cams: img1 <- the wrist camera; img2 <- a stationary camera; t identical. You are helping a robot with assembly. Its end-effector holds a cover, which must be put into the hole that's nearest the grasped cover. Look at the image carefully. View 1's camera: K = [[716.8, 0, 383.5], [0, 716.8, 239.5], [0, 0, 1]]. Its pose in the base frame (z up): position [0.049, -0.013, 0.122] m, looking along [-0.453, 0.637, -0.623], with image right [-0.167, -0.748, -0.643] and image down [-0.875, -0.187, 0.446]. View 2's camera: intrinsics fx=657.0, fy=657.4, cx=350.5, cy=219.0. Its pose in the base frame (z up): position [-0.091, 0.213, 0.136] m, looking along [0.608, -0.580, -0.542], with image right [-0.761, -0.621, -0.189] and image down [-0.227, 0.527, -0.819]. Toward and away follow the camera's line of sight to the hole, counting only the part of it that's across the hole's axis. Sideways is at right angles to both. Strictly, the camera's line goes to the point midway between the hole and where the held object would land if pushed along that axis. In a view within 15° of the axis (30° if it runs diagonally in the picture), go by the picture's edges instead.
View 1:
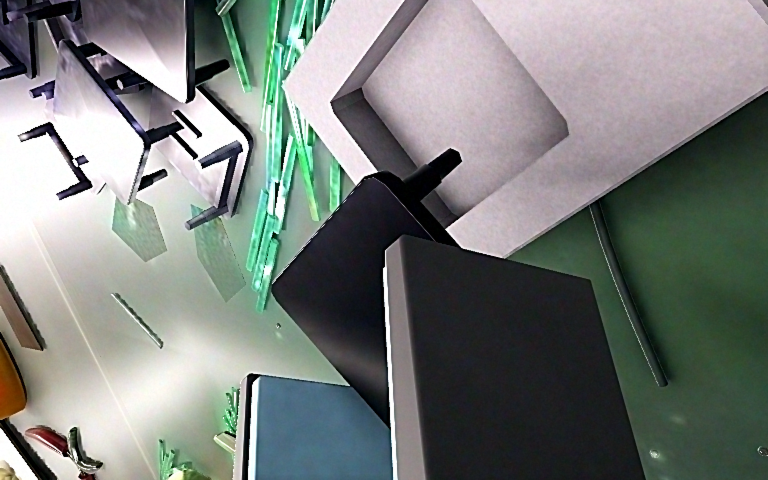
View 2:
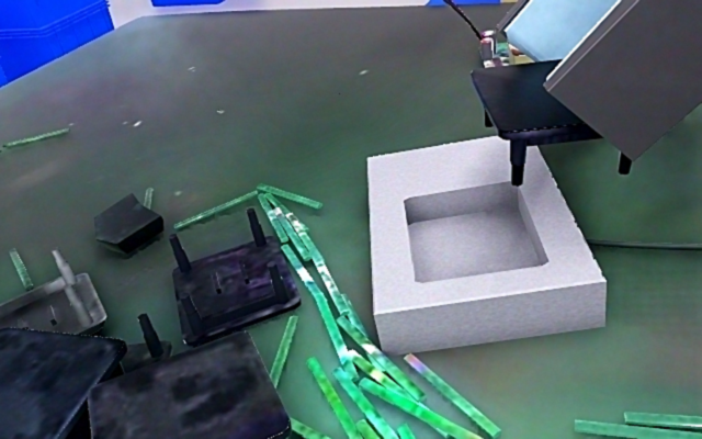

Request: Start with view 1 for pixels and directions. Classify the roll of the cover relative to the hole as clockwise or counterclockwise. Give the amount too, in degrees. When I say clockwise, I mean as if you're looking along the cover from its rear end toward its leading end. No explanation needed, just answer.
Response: counterclockwise, 1°
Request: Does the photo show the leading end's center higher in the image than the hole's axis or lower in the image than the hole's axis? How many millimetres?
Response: lower, 25.8 mm
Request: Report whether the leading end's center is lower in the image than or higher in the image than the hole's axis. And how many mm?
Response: lower, 25.8 mm
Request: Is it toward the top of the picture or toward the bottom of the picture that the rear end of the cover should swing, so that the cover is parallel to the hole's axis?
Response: up
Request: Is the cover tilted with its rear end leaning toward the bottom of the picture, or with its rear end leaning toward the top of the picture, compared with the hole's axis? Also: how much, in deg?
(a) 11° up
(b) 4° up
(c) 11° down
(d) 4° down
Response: d
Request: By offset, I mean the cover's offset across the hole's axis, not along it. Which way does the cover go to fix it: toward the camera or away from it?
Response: Away from the camera, 4.0 mm.
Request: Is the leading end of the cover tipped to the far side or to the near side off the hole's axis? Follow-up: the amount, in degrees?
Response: 0°
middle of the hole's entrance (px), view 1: (433, 116)
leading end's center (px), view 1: (452, 273)
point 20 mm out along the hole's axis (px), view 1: (366, 153)
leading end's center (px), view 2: (551, 146)
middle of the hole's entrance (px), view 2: (469, 227)
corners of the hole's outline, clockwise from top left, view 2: (403, 198), (516, 180), (551, 264), (414, 284)
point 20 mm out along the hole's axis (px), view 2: (463, 172)
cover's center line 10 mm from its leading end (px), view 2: (553, 115)
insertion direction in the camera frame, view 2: [0.19, 0.82, 0.54]
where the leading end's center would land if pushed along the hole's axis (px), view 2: (553, 211)
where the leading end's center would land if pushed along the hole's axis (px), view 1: (521, 217)
